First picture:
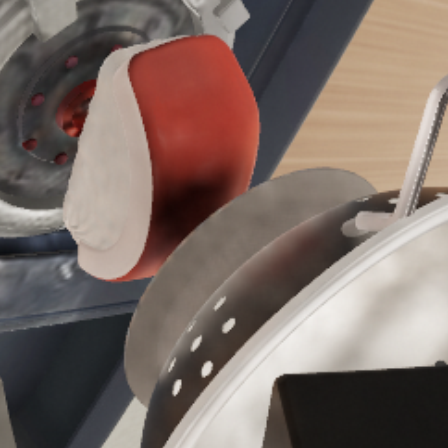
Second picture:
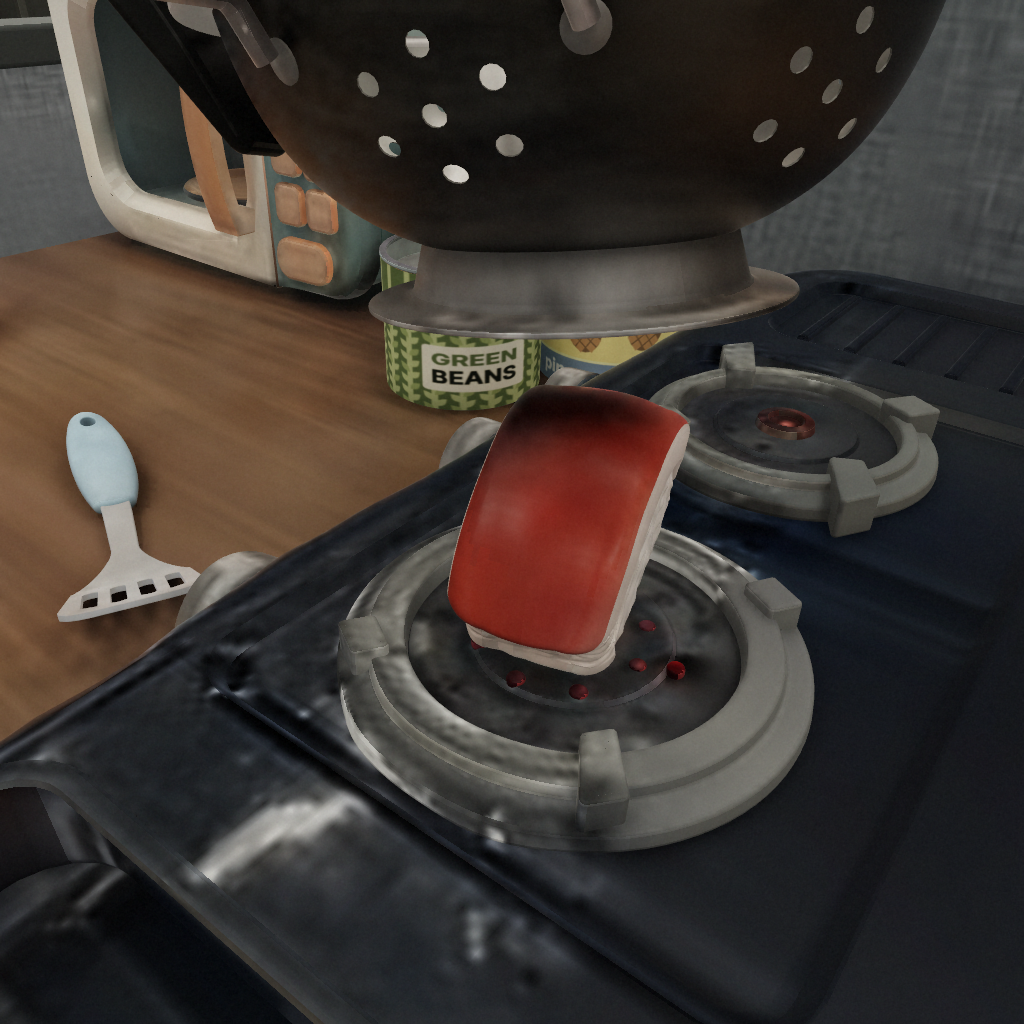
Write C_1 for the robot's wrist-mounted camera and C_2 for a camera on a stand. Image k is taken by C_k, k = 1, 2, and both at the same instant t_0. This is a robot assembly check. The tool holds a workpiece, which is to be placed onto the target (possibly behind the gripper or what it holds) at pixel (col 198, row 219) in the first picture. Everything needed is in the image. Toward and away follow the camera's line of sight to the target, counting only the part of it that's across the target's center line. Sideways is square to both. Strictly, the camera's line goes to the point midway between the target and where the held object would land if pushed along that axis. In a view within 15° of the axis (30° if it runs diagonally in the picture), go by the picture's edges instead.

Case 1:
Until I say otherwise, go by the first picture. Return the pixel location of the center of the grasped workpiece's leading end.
[262, 300]

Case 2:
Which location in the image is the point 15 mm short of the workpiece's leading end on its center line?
[309, 348]

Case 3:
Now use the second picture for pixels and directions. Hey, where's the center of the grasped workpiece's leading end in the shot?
[579, 296]

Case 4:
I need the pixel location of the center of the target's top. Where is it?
[573, 413]

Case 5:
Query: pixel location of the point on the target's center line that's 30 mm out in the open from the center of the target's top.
[585, 223]

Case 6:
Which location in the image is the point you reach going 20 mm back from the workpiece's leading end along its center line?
[576, 146]

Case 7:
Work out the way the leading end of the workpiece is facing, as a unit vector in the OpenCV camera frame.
[0.06, 0.92, 0.38]

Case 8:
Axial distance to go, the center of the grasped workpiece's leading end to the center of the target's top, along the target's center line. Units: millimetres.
21 mm

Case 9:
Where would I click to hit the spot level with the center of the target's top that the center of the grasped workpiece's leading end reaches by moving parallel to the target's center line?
[571, 424]

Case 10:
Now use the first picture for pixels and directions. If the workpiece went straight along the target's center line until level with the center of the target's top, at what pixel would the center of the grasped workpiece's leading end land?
[197, 232]

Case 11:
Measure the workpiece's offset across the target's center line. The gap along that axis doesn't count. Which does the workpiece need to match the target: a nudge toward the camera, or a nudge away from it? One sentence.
It needs a nudge toward the camera.

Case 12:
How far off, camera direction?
4 mm too far from the camera.

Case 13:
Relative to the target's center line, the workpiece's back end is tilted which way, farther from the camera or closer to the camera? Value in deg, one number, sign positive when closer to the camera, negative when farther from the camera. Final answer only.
11

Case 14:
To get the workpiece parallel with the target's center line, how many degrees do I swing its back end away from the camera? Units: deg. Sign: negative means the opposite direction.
11
